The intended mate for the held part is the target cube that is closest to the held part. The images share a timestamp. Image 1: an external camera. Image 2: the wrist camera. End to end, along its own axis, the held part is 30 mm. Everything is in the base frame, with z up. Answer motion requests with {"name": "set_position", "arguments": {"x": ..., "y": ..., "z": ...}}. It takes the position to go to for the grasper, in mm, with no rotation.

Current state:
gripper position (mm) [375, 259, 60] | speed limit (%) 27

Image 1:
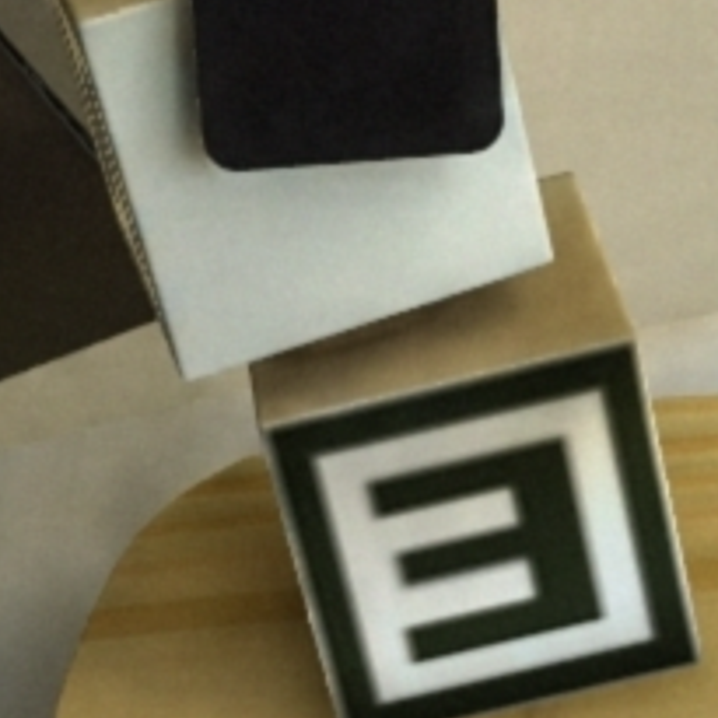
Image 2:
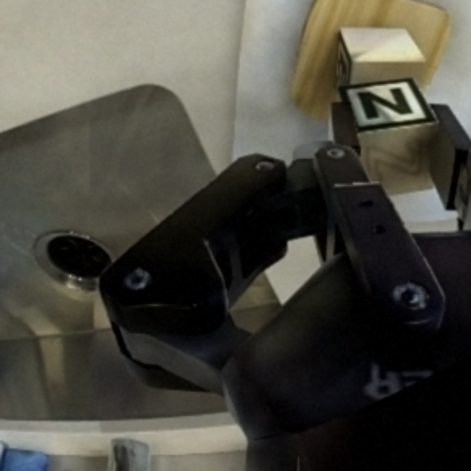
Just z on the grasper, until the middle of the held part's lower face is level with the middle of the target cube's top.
{"name": "set_position", "arguments": {"x": 375, "y": 259, "z": 56}}
